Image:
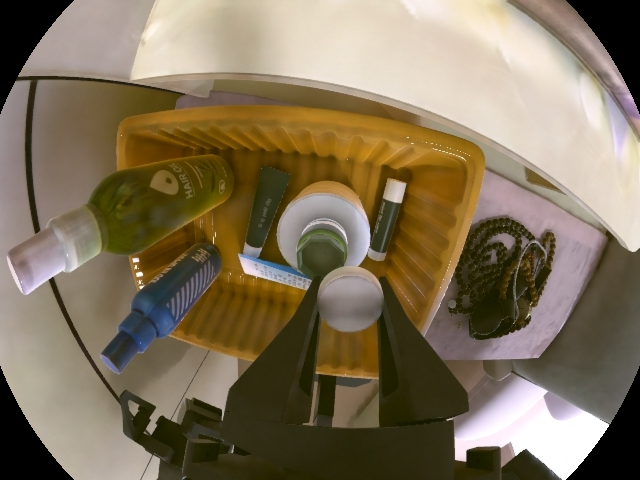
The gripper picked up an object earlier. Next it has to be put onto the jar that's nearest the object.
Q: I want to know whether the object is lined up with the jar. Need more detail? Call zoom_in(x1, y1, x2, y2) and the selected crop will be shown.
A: zoom_in(240, 210, 410, 380)
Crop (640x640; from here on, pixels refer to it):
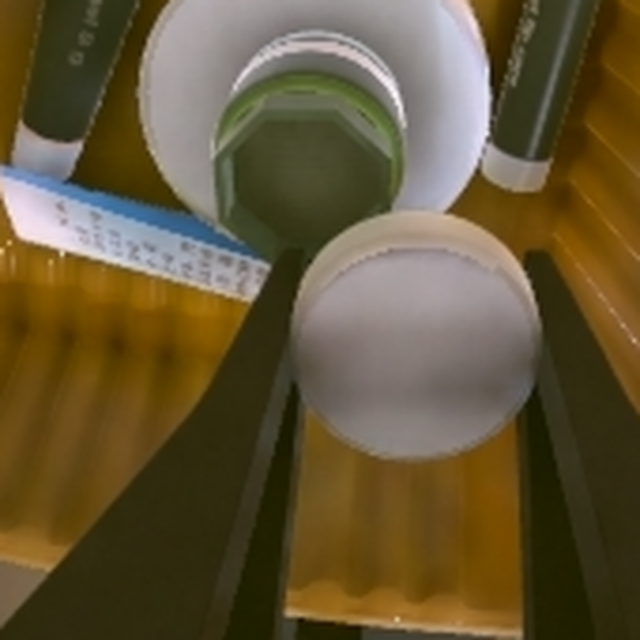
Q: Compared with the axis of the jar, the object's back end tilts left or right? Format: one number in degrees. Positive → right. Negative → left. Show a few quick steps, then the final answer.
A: Leading end at (414, 324)
10 mm back along its center line: (415, 358)
If it were straight, that would be at (415, 371)
The difference has a component of 1.5 px left
At about 8.21 px/mm, that's 1.5 / 8.21 = 0.2 mm
Its back end leans asin(0.2 / 10) = 1° that way, so its leading end points right
Answer: -1
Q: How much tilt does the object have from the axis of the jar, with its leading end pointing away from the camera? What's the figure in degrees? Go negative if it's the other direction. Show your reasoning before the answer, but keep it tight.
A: Leading end at (414, 324)
10 mm back along its center line: (415, 358)
If it were straight, that would be at (415, 371)
The difference has a component of 12.1 px closer to the camera
At about 6.48 px/mm, that's 12.1 / 6.48 = 1.9 mm
Its back end leans asin(1.9 / 10) = 11° that way, so its leading end points farther from the camera
Answer: 11
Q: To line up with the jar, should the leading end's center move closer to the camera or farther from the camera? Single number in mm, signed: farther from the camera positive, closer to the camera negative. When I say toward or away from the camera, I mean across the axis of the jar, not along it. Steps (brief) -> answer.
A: Leading end at (414, 324), jar at (302, 193)
Gap along the axis ≈ 14.2 mm
Pushed straight on, it lands at (413, 268)
Its miss has a component of 66.7 px farther from the camera
Scale that way ≈ 6.13 px/mm
Offset = 66.7 / 6.13 = 10.9 mm
Answer: -10.9
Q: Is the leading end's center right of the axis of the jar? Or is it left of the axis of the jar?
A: Right
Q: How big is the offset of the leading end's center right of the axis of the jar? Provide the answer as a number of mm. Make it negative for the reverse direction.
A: 16.5
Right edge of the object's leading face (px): (534, 332)
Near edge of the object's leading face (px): (426, 208)
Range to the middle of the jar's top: 12.5 cm
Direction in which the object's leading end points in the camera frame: [0.10, -0.19, 0.98]
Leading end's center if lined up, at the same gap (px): (292, 244)
